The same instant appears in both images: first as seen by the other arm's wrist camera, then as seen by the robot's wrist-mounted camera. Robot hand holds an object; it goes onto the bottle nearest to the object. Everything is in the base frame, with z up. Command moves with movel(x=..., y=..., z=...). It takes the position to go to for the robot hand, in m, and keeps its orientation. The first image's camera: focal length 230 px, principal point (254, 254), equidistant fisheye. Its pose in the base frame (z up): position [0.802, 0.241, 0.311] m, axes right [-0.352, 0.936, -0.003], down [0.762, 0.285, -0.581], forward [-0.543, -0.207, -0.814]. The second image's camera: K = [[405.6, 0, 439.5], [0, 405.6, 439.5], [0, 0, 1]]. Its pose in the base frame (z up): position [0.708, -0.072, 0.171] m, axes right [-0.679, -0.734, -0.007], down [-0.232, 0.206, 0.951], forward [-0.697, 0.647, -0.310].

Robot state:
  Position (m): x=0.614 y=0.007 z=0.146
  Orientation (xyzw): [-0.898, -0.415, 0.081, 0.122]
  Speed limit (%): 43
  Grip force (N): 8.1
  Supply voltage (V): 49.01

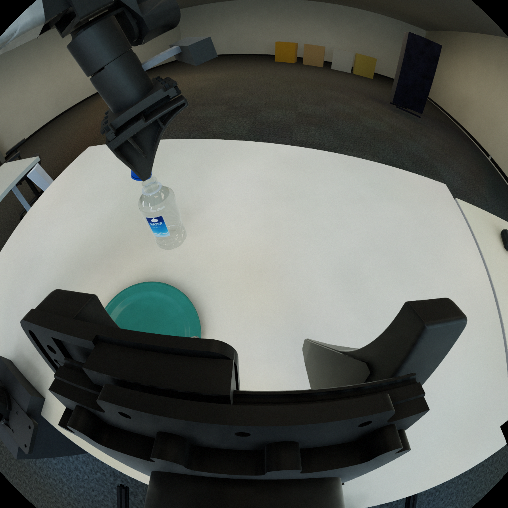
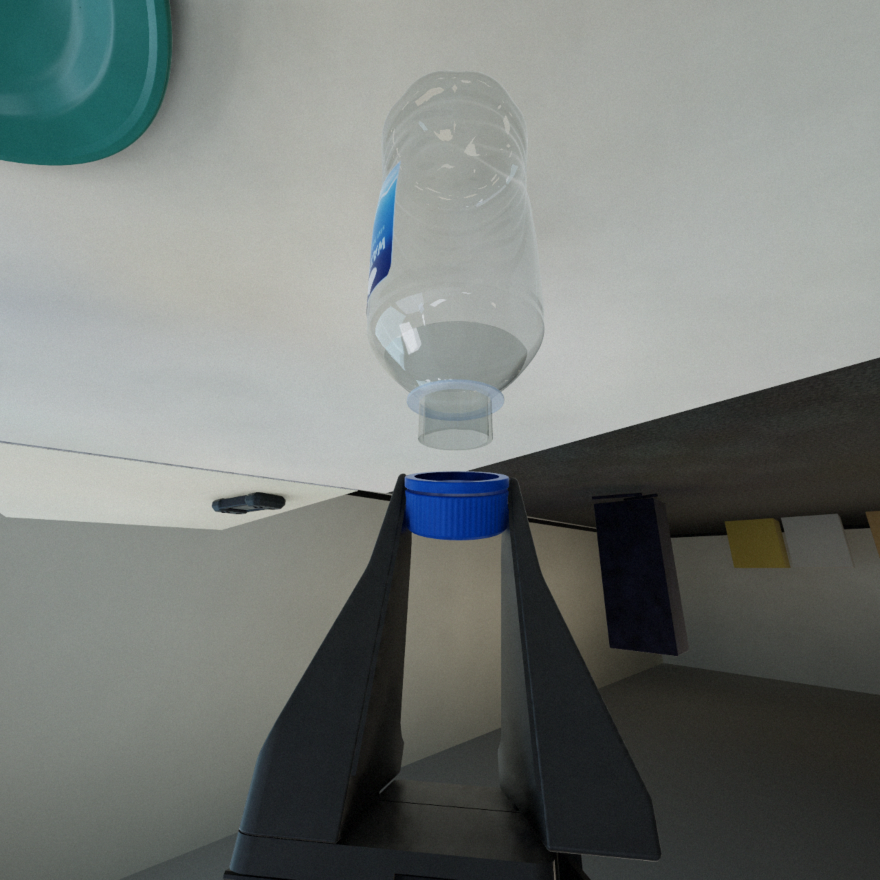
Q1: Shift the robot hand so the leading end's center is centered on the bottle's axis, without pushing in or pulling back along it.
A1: movel(x=0.608, y=0.012, z=0.146)
